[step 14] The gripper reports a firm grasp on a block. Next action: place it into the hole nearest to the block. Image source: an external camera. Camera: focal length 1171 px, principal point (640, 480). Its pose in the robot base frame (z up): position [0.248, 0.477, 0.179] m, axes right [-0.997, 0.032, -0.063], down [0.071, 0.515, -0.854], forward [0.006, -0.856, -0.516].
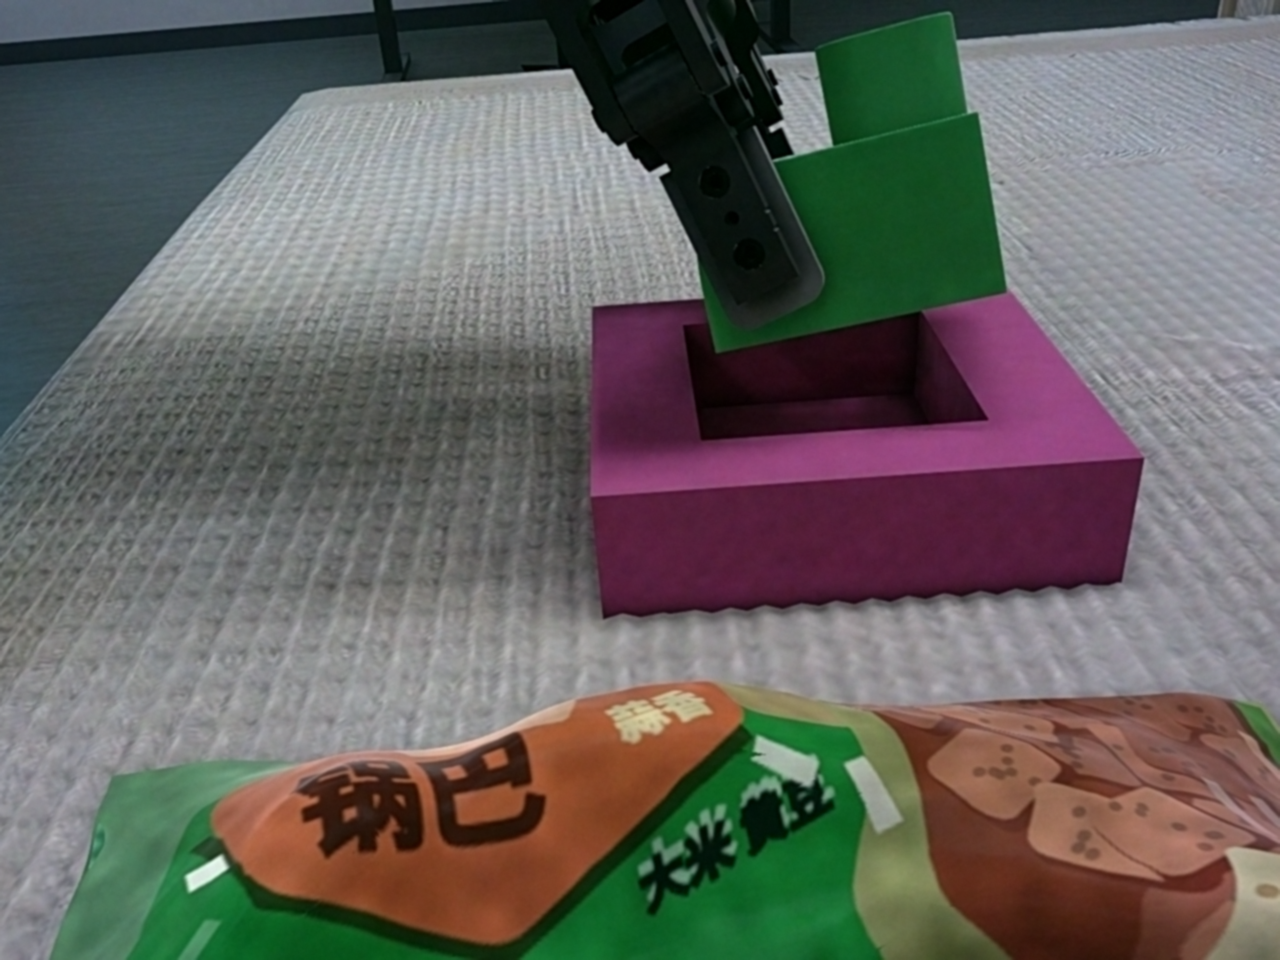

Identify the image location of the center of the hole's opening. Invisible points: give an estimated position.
(821, 368)
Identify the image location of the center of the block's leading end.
(859, 303)
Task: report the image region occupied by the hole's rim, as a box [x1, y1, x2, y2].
[682, 307, 989, 441]
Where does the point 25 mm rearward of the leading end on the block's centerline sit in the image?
(839, 199)
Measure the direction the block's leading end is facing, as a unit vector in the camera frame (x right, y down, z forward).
[0.23, 0.94, 0.24]
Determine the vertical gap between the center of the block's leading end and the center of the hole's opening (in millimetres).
16.9
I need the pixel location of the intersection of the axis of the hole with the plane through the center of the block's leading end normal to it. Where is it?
(822, 304)
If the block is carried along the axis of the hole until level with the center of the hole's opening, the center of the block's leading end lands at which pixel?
(857, 367)
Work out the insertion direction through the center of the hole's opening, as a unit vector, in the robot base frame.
[0.00, 0.00, -1.00]
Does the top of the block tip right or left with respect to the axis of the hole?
left
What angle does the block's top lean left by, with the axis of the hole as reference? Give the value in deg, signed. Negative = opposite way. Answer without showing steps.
12
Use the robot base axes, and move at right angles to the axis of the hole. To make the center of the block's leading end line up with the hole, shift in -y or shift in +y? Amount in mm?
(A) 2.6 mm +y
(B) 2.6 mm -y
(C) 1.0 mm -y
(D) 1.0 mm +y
C
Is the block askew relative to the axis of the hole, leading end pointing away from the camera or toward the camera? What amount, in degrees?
15° toward
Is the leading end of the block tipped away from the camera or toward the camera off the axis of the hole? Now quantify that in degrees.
15° toward
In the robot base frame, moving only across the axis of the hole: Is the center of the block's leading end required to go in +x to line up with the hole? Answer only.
yes
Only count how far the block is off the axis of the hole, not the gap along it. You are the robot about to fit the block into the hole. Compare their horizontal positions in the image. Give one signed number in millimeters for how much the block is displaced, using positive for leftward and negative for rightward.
-8.9 mm
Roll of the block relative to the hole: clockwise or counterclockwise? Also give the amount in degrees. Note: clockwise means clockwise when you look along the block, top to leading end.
11° clockwise
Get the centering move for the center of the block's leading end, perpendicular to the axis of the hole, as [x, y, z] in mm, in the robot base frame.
[8.9, -1.0, 0.0]
